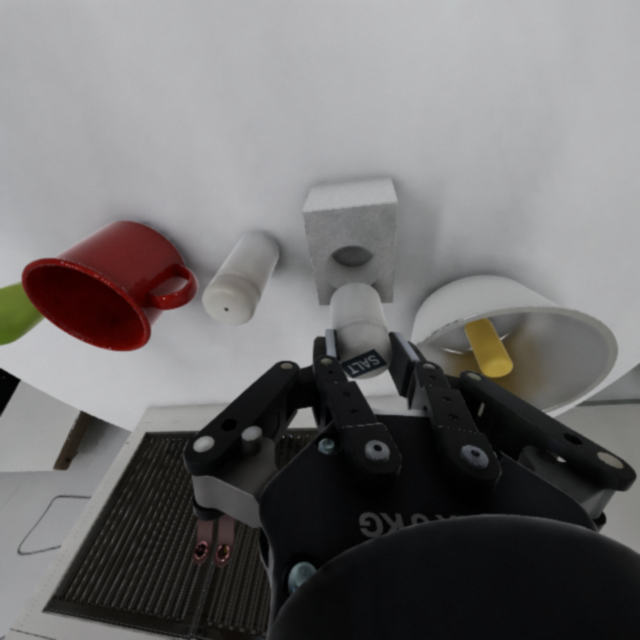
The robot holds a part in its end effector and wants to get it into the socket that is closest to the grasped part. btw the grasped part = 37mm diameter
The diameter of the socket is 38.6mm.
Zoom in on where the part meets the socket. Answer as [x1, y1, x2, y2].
[250, 220, 440, 410]
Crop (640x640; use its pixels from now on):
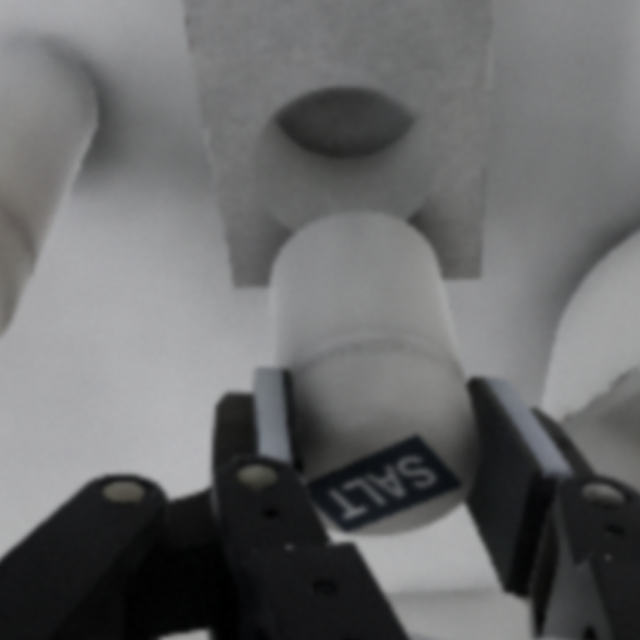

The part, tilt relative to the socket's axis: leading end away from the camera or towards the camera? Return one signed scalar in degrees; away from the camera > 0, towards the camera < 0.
0

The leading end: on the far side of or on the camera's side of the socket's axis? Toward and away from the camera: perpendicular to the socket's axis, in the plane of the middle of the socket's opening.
far side

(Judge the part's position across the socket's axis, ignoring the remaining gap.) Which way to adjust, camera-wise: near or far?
Near.

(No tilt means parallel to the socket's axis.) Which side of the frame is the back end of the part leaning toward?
Right

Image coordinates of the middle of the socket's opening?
(342, 170)

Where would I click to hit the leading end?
(353, 274)

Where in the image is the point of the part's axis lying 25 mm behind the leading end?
(362, 350)

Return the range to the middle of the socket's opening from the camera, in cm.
19.8 cm

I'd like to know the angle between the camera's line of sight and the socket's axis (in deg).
32

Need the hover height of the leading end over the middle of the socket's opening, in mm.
6.2

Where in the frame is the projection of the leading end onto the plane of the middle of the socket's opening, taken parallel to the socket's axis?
(353, 257)

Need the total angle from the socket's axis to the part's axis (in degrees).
5
